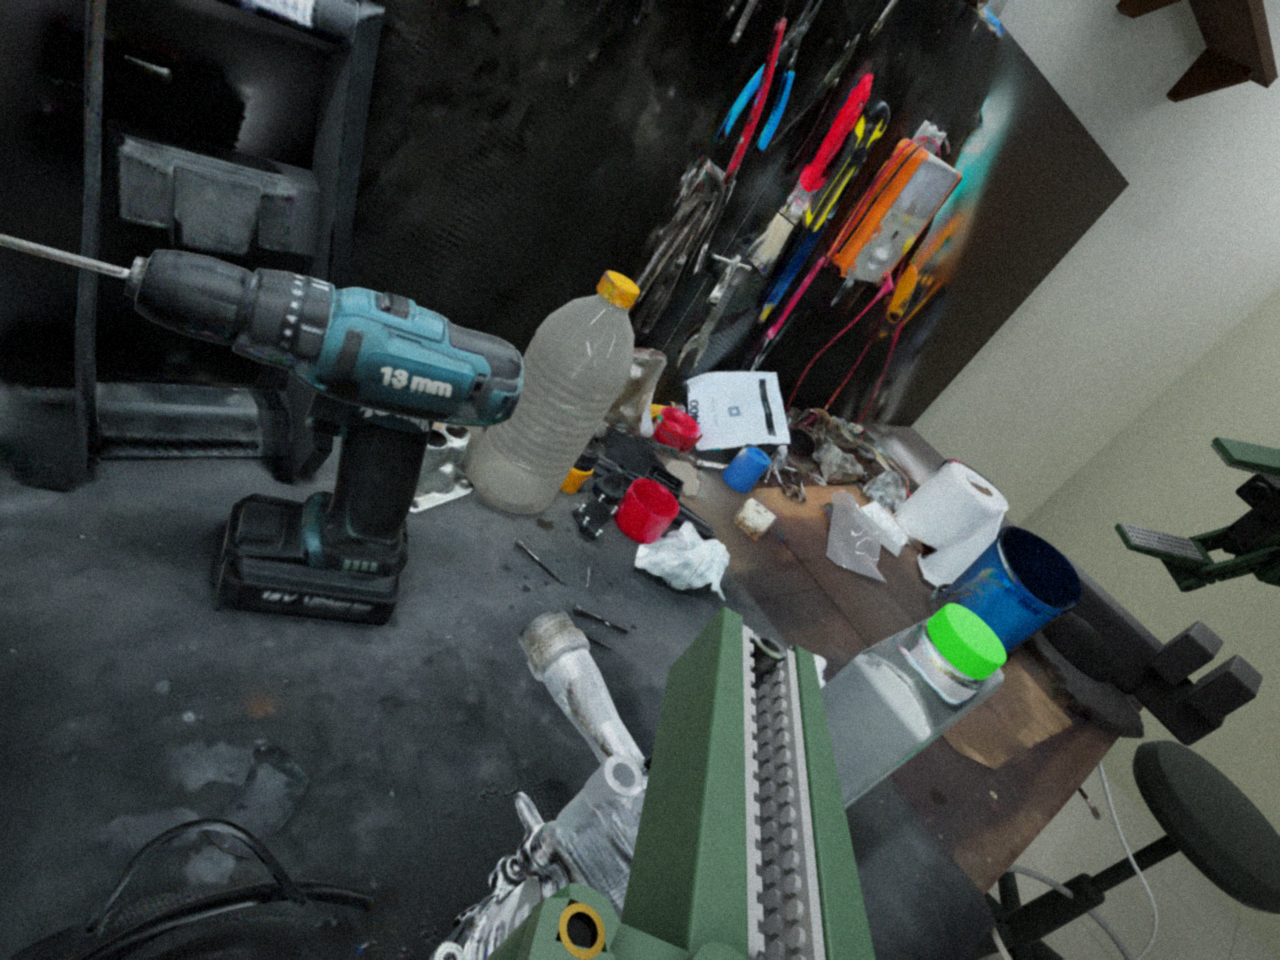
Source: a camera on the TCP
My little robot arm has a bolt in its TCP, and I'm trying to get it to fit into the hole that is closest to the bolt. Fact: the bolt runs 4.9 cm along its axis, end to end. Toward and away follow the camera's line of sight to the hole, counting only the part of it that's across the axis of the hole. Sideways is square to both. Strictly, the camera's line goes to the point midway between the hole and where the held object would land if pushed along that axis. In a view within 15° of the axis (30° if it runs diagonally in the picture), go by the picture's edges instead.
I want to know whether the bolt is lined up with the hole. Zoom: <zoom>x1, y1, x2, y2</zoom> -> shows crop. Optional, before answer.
<zoom>580, 740, 680, 840</zoom>
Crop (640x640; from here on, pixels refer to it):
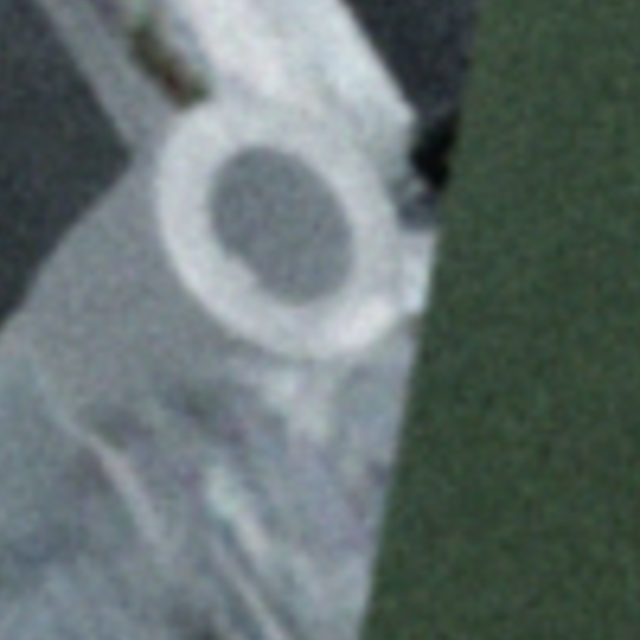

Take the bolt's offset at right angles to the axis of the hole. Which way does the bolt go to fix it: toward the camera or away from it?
Away from the camera, 3.5 mm.

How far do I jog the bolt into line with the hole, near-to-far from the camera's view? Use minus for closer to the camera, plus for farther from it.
+3.5 mm

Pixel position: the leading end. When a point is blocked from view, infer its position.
[463, 187]

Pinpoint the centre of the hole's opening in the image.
[283, 221]

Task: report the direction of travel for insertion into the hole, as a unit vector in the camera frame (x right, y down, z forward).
[-0.49, 0.71, 0.50]

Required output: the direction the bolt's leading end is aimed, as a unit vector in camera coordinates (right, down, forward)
[-0.50, 0.72, 0.47]

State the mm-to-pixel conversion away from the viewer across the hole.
19.1

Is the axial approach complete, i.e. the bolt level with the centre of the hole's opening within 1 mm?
No

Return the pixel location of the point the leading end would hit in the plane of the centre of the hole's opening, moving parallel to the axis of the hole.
[307, 349]

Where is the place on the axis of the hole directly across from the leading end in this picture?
[435, 59]

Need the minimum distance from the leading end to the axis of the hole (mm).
5.3 mm
